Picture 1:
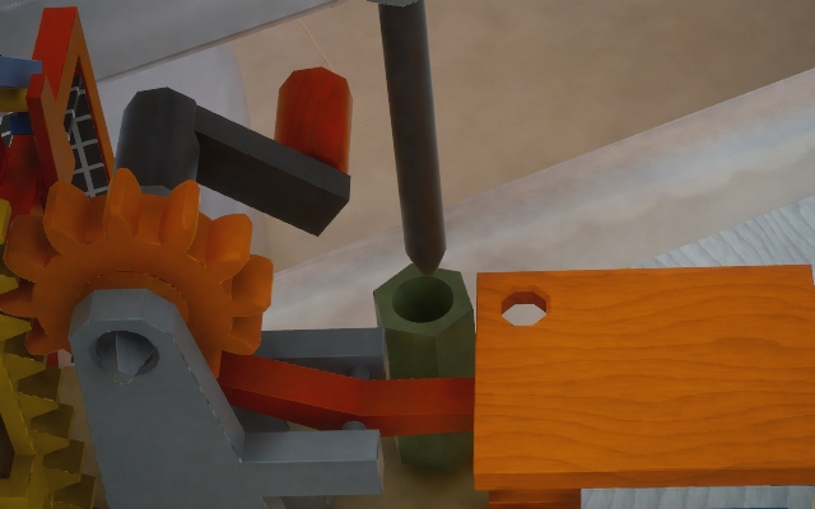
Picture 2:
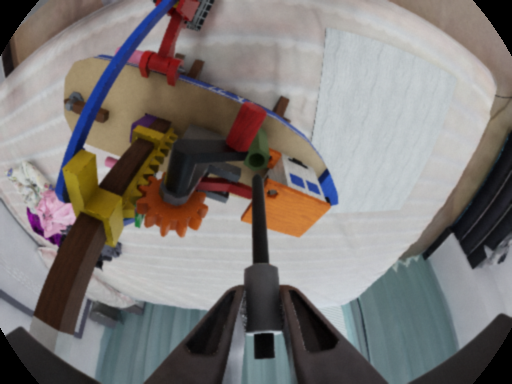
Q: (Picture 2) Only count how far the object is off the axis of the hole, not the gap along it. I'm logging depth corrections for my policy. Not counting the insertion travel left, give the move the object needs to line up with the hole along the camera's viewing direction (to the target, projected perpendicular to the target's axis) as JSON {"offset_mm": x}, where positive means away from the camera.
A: {"offset_mm": -5}
